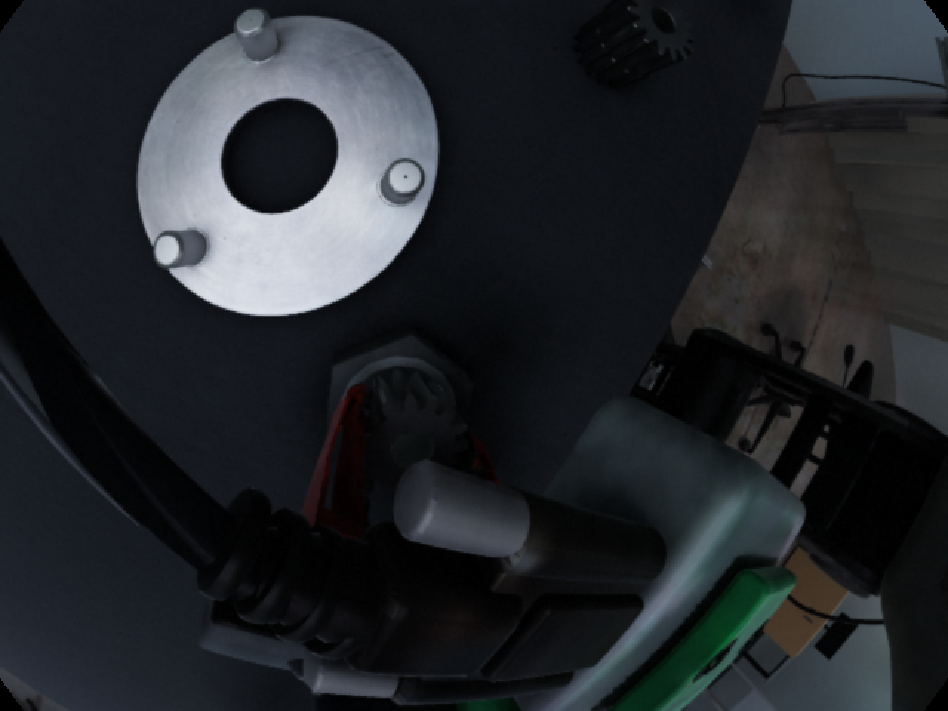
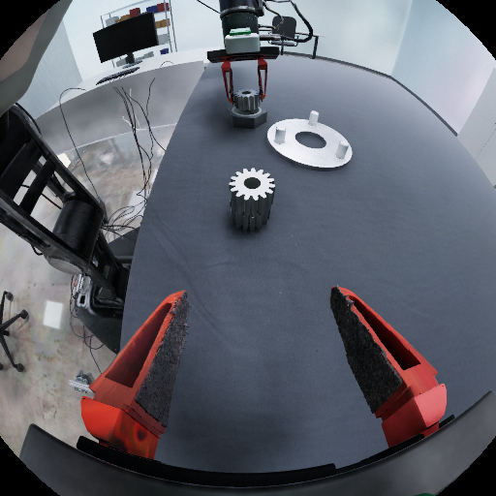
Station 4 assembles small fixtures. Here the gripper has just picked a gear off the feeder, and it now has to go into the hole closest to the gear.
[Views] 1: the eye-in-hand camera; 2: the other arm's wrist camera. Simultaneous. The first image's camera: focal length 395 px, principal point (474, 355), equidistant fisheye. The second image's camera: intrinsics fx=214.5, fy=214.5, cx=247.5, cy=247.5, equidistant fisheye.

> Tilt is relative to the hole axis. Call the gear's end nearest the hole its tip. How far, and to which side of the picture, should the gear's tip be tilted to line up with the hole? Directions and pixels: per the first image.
3° to the right

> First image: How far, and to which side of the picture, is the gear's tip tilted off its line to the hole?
3° to the left

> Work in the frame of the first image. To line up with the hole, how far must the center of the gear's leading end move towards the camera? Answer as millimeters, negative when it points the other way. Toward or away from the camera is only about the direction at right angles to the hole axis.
-2.2

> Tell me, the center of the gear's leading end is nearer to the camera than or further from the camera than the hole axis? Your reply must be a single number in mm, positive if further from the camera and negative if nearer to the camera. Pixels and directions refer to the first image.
-2.2

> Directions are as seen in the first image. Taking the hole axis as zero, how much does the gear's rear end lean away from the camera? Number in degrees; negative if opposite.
3

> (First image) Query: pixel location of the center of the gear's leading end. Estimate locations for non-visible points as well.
(399, 418)

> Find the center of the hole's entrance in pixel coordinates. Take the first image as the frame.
(398, 414)

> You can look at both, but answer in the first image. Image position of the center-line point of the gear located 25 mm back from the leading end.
(412, 449)

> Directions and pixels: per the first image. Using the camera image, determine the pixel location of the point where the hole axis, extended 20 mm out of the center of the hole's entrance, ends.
(405, 435)

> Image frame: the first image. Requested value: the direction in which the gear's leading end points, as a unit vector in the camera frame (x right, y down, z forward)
[-0.35, -0.30, 0.89]

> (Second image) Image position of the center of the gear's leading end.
(247, 105)

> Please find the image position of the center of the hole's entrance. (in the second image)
(246, 109)

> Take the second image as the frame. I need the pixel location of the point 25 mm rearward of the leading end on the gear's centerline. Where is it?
(246, 92)

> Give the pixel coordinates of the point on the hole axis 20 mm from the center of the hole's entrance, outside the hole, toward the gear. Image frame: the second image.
(246, 99)

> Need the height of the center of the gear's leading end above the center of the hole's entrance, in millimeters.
8.8 mm

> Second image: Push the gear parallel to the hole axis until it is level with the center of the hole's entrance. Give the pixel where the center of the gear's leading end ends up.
(247, 110)

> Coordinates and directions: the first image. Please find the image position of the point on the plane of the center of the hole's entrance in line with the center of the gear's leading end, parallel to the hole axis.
(396, 409)

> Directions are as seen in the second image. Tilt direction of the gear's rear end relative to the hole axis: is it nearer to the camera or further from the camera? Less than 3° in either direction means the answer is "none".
none
